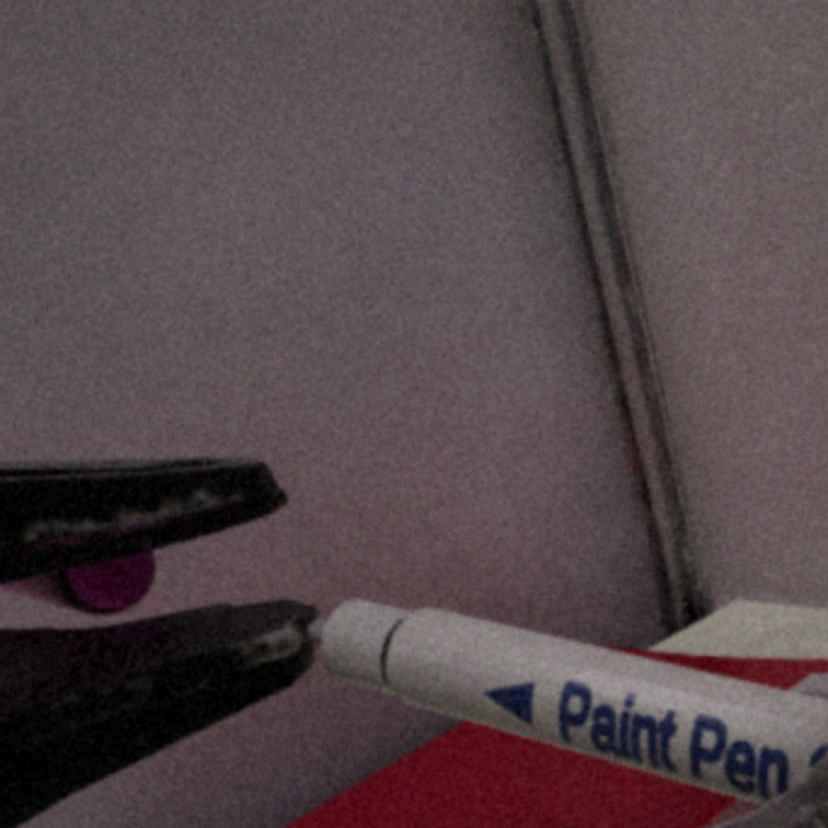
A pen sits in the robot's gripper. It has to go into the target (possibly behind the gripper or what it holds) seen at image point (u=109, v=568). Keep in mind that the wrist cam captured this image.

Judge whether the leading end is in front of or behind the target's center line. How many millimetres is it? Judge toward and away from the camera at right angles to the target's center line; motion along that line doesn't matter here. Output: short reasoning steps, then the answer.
Leading end at (311, 629), target at (109, 568)
Gap along the axis ≈ 29.7 mm
Pushed straight in, it lands at (173, 599)
Its miss has a component of 70.1 px away from the viewer
Scale that way ≈ 9.12 px/mm
Offset = 70.1 / 9.12 = 7.7 mm
So: 7.7 mm behind
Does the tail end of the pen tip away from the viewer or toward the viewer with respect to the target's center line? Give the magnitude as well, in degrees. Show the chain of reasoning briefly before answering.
If it were straight, the pen would be seen about 31° from end-on
It's seen about 44° from end-on
Its tail end leans 44 - 31 = 13° away from the viewer, so its leading end points toward the viewer
So: 13 degrees away
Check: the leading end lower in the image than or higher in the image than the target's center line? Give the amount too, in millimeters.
2.0 mm lower
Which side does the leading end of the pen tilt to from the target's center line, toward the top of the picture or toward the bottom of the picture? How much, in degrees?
2 degrees up
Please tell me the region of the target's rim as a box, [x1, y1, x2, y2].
[65, 528, 150, 607]
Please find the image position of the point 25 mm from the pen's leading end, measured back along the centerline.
(510, 680)
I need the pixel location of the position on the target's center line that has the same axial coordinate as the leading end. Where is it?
(243, 593)
